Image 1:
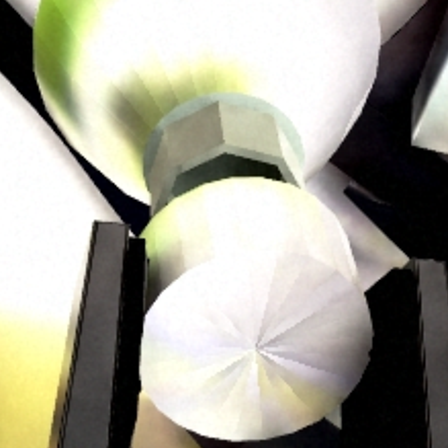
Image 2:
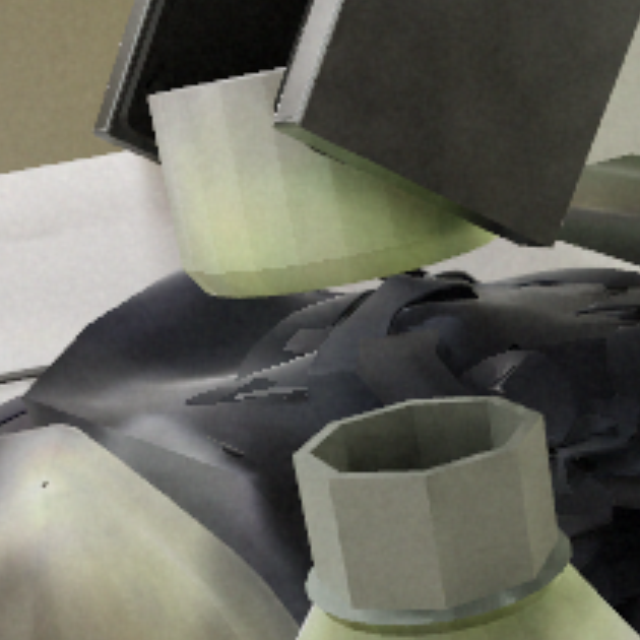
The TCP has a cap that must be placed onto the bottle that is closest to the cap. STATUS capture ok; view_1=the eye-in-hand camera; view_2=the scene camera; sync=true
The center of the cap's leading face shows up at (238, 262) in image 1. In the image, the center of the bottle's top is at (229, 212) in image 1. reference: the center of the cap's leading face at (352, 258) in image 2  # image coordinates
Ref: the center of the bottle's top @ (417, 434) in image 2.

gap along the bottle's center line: 18 mm
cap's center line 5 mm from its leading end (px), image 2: (340, 200)
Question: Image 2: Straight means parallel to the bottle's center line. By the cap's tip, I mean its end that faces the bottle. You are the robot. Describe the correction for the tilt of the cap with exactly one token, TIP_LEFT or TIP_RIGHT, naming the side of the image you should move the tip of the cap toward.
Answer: TIP_LEFT
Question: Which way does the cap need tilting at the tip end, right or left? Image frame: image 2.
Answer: Left
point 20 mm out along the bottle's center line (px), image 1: (240, 301)
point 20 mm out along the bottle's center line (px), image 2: (384, 220)
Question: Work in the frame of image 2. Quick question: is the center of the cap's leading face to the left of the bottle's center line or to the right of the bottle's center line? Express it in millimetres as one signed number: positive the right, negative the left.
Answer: -3
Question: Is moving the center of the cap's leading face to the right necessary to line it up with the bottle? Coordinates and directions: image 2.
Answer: yes
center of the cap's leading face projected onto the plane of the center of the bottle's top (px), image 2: (384, 450)
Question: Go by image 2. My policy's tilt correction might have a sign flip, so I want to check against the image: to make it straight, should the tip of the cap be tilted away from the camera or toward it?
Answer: The tip should be tilted away from the camera.
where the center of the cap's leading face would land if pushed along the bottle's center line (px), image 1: (228, 186)
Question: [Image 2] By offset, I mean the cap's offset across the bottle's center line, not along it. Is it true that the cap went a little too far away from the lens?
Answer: No
